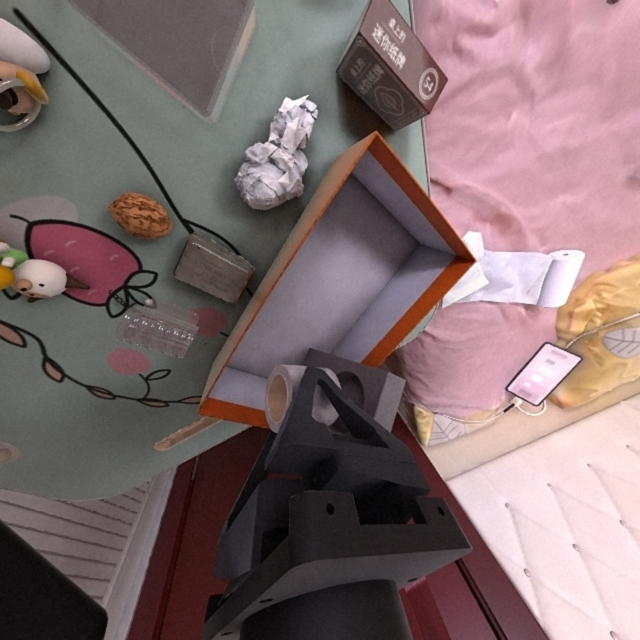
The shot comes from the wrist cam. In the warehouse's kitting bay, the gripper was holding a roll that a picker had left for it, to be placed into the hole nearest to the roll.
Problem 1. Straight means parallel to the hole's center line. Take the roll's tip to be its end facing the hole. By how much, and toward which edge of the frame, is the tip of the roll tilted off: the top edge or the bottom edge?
14° toward the top edge
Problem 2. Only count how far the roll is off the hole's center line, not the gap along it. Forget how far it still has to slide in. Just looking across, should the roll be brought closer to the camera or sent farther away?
closer
